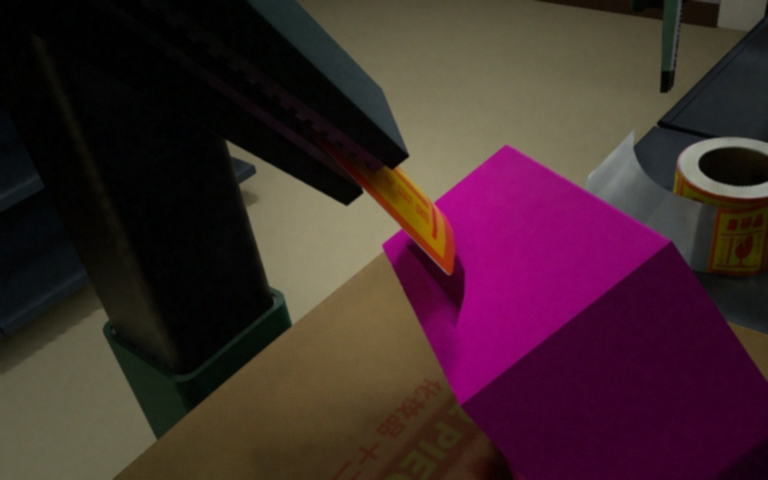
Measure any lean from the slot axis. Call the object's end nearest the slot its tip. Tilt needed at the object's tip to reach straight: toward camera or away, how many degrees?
Toward, 2°
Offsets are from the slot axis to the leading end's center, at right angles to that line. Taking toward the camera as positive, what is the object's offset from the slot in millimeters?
-8.5 mm
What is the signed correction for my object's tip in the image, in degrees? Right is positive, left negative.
-4°
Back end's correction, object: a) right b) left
a
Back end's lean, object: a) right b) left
b
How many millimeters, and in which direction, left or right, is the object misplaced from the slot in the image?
4.7 mm, right
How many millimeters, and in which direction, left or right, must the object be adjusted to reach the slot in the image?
4.7 mm, left
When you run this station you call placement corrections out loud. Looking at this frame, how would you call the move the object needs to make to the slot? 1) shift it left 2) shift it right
1
